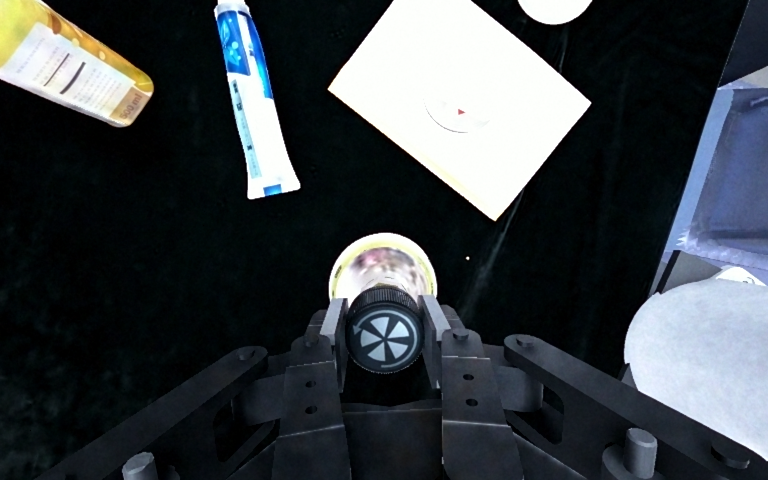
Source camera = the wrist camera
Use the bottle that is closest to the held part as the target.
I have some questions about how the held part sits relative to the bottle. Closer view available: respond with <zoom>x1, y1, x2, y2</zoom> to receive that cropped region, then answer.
<zoom>310, 270, 430, 390</zoom>
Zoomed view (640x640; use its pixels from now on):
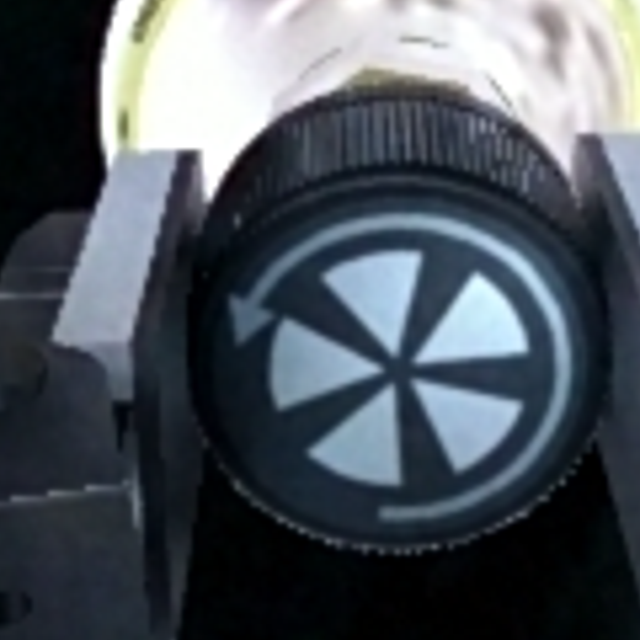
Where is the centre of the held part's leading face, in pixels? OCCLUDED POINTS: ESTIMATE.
[394, 265]
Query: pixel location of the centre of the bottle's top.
[395, 196]
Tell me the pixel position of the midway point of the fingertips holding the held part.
[394, 284]
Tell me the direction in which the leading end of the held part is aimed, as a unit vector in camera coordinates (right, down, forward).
[-0.02, -0.25, 0.97]
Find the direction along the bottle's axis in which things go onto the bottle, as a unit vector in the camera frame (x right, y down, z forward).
[-0.01, -0.01, 1.00]
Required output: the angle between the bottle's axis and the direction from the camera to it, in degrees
11
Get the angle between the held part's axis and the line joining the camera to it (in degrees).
27
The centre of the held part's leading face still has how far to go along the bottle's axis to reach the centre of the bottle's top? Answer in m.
Can't tell exactly when looking along the axis: about 0.0000 to 0.0170 m. A side view would help.
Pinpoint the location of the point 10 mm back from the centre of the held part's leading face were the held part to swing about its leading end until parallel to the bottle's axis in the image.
[395, 295]
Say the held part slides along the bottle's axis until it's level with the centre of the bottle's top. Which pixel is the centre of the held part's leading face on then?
[392, 233]
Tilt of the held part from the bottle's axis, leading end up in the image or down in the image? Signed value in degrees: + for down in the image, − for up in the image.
-14
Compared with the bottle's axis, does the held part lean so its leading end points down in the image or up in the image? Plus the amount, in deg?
14 degrees up
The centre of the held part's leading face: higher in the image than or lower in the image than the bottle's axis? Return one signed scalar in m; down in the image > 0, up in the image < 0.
0.0033
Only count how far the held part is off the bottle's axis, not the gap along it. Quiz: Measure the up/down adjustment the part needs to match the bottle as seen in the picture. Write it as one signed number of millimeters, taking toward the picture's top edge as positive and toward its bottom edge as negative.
+3.3 mm
